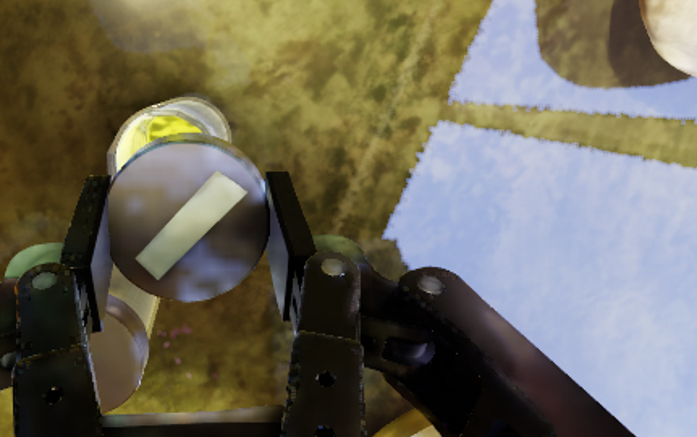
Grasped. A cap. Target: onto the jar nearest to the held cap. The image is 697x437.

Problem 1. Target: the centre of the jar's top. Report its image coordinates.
(163, 167)
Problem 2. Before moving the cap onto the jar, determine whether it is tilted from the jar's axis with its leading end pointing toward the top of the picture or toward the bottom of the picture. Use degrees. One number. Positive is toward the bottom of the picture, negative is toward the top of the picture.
-1
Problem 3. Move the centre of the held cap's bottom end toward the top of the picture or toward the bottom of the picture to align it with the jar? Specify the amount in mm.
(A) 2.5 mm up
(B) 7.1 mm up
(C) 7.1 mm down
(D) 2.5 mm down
B
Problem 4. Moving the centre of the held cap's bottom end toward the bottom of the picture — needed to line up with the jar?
No
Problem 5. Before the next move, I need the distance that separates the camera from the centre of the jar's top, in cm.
17.7 cm
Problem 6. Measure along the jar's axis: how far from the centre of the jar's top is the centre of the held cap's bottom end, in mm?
Can't tell exactly when looking along the axis: roughly 17 to 36 mm. A side view would settle it.
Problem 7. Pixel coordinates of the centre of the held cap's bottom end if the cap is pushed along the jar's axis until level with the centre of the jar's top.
(195, 187)
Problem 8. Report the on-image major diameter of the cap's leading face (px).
159
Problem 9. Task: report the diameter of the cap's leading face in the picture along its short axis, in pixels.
152
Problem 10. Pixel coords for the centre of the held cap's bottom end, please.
(189, 210)
